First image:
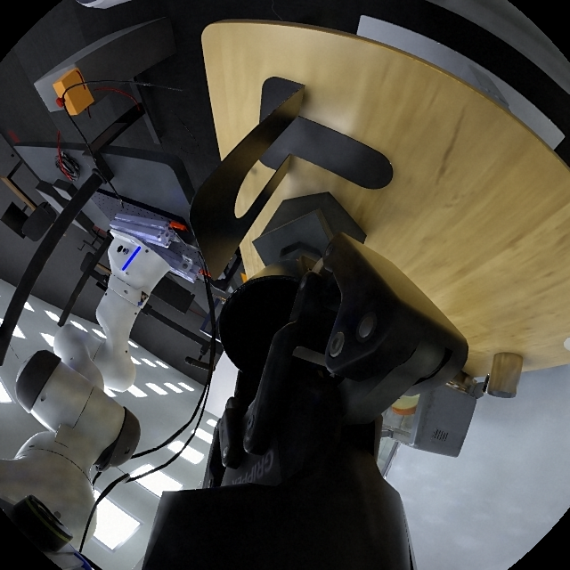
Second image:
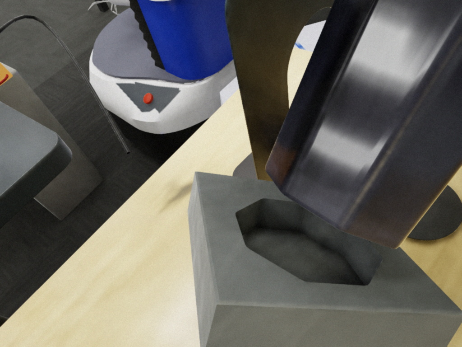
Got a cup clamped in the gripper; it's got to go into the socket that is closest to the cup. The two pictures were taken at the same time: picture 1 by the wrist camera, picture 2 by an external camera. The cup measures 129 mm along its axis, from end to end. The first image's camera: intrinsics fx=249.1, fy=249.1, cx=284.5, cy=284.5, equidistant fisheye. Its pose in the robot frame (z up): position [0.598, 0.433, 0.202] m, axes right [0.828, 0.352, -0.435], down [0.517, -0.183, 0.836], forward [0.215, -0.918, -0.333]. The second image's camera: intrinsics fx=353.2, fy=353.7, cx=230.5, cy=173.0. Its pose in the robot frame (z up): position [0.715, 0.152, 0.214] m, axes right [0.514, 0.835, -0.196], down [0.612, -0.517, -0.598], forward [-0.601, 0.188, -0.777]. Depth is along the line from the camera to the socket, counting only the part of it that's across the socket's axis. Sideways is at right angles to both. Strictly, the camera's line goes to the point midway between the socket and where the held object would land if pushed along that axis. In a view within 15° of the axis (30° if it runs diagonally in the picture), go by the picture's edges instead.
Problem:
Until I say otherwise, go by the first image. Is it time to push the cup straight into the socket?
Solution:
Not yet. Swing the cup's rear end 10 deg left and 9 deg down in the image, pivoting on its leading end. Move the cup 4.5 mm left and 1.1 mm up in the image. Then guide it straight in.
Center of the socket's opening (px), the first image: (301, 267)
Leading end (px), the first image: (301, 274)
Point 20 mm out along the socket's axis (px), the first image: (296, 274)
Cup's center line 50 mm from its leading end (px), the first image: (296, 291)
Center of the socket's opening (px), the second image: (307, 234)
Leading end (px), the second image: (331, 204)
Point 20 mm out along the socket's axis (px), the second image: (322, 190)
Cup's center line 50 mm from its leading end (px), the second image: (405, 76)
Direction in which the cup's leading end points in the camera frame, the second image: [-0.41, 0.87, 0.27]
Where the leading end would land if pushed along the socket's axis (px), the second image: (318, 240)
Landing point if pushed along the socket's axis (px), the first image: (305, 268)
